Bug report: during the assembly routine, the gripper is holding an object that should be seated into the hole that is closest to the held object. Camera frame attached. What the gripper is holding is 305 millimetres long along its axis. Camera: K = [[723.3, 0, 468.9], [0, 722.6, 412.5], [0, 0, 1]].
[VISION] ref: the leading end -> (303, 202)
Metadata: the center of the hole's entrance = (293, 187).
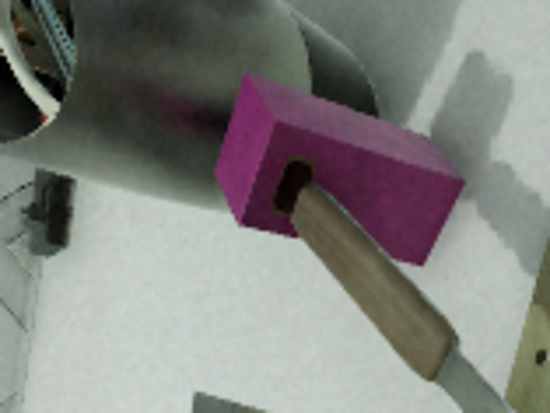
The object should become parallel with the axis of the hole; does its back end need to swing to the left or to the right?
Left
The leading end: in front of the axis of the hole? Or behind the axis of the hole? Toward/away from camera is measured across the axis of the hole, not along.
Behind
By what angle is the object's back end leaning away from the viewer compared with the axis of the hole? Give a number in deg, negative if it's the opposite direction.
3
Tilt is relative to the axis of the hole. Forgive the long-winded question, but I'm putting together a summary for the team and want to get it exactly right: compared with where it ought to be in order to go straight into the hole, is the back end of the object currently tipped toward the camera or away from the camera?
Away
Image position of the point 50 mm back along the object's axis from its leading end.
(370, 276)
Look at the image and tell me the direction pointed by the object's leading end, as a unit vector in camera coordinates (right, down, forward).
[-0.56, -0.64, 0.53]
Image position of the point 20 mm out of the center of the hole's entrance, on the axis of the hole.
(309, 216)
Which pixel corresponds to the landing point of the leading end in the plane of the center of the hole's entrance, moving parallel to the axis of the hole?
(300, 196)
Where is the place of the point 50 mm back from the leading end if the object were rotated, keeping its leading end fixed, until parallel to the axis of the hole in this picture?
(348, 281)
